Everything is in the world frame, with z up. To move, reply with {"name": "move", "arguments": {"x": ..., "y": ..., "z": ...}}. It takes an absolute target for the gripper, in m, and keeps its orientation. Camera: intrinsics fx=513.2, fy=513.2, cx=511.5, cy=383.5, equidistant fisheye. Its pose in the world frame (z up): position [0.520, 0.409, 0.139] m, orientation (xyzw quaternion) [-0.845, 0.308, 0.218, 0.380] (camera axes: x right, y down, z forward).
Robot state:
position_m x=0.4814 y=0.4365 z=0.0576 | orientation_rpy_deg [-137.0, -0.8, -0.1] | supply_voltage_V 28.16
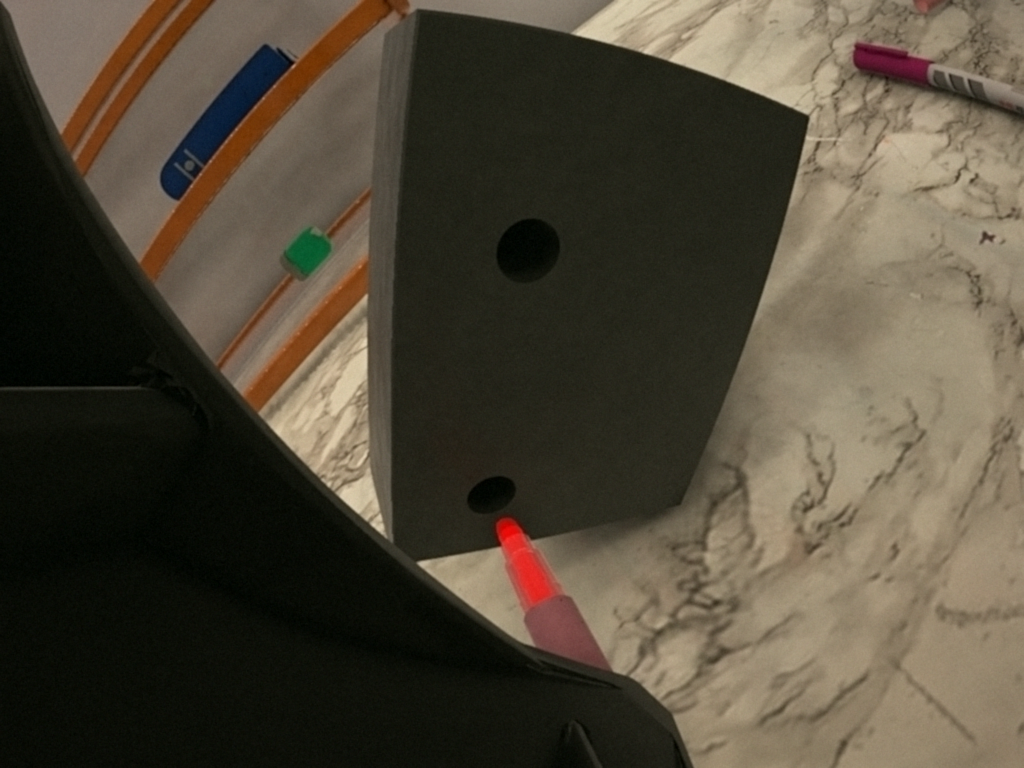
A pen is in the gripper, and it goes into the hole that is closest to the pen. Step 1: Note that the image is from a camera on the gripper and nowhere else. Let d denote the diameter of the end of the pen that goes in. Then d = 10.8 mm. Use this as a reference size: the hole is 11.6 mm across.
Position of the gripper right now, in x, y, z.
x=0.4814 y=0.4365 z=0.0576

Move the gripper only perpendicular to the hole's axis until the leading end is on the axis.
{"name": "move", "arguments": {"x": 0.4840, "y": 0.4365, "z": 0.0634}}
